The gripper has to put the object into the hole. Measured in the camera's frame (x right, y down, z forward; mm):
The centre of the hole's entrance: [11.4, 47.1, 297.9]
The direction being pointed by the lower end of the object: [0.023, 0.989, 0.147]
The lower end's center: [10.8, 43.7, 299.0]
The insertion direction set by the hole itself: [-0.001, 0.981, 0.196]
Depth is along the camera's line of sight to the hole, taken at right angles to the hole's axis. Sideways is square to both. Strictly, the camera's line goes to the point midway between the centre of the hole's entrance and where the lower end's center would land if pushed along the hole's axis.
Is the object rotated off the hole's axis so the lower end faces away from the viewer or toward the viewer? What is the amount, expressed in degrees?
2.8 degrees toward

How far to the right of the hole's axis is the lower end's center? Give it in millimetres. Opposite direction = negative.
-0.7

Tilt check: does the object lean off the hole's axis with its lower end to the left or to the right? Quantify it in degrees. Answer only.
1.5 degrees right

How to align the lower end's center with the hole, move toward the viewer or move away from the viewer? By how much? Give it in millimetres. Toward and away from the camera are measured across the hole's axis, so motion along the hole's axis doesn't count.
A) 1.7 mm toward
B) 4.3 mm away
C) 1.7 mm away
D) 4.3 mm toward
A
